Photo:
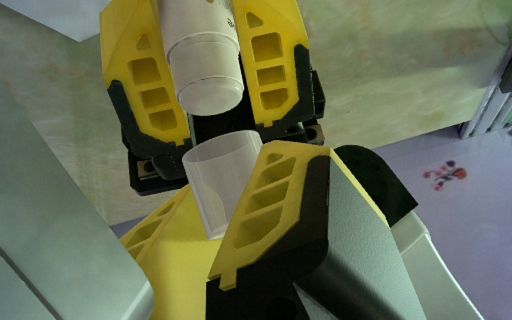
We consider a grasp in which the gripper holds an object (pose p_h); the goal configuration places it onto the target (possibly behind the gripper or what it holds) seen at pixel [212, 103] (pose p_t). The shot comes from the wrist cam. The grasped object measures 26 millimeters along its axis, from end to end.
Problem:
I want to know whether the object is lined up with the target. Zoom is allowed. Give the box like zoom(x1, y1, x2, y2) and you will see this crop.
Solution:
zoom(100, 20, 280, 200)
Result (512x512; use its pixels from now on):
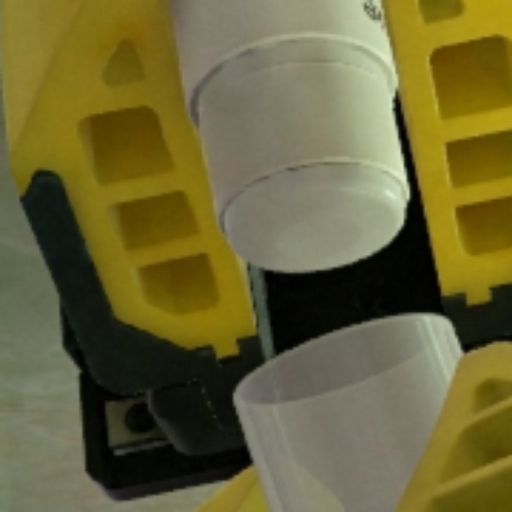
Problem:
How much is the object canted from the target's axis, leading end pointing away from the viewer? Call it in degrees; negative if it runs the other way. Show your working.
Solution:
If it were straight, the object would be seen about 68° from end-on
It's seen about 75° from end-on
Its rear end leans 75 - 68 = 7° away from the viewer, so its leading end points toward the viewer
Answer: -7
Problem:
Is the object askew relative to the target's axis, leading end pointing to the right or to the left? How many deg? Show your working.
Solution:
Leading end at [342, 361]
10 mm back along its center line: [372, 444]
If it were straight, that would be at [359, 445]
The difference has a component of 12.7 px to the right
At about 9.23 px/mm, that's 12.7 / 9.23 = 1.4 mm
Its rear end leans asin(1.4 / 10) = 8° that way, so its leading end points to the left
Answer: 8 deg left
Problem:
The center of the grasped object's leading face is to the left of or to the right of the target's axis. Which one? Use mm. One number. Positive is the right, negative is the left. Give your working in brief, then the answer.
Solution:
Leading end at [342, 361], target at [320, 238]
Gap along the axis ≈ 15.2 mm
Pushed straight on, it lands at [318, 239]
Its miss has a component of 2.9 px to the left
Scale that way ≈ 8.76 px/mm
Offset = 2.9 / 8.76 = 0.3 mm
Answer: -0.3
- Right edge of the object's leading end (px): [450, 324]
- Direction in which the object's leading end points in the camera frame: [-0.34, -0.92, 0.20]
